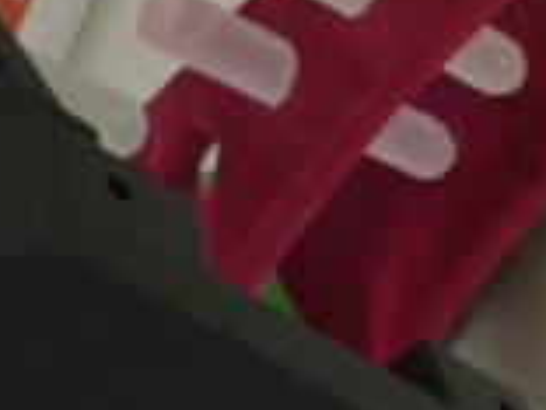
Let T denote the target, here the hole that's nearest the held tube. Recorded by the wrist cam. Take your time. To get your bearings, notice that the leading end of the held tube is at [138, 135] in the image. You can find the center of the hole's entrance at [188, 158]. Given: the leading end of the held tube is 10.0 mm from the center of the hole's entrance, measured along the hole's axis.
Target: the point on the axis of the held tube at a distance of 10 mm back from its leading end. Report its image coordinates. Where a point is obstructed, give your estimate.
[95, 116]
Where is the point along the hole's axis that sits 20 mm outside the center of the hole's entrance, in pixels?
[106, 122]
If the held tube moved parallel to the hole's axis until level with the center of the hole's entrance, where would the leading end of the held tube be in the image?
[178, 153]
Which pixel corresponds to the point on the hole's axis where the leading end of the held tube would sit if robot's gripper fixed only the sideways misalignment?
[148, 140]
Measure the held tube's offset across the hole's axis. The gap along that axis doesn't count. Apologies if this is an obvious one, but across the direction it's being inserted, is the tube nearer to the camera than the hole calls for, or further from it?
further
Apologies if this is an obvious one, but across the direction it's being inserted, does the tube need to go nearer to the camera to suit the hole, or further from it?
nearer
